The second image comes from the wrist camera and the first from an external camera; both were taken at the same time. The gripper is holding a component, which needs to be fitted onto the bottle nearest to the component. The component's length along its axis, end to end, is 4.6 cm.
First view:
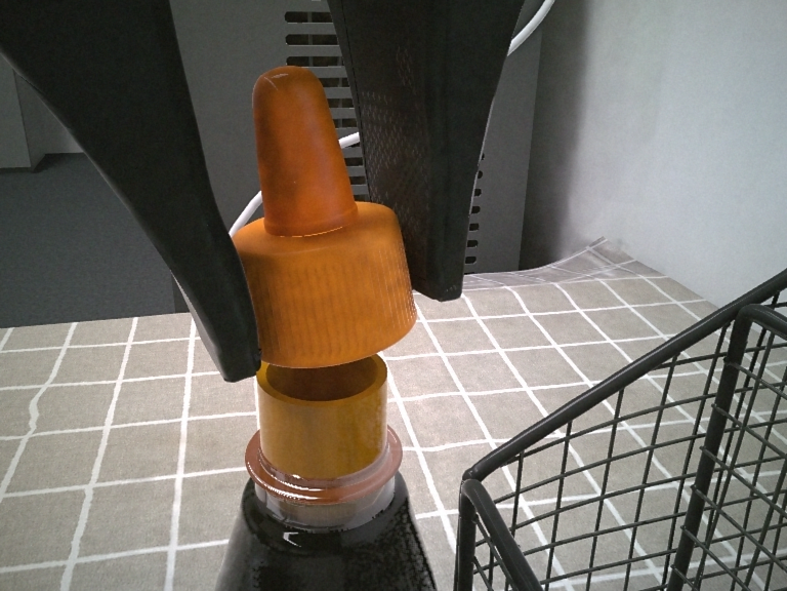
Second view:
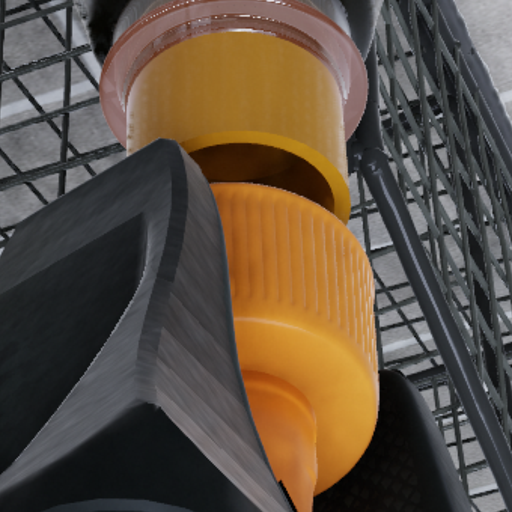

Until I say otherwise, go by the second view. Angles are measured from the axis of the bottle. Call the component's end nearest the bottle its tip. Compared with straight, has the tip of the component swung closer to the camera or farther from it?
farther
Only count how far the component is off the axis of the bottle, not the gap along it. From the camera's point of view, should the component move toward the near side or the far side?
Toward the near side.
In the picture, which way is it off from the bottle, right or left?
left
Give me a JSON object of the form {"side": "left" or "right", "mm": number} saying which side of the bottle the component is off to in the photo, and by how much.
{"side": "left", "mm": 1.6}
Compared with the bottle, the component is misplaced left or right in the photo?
Left
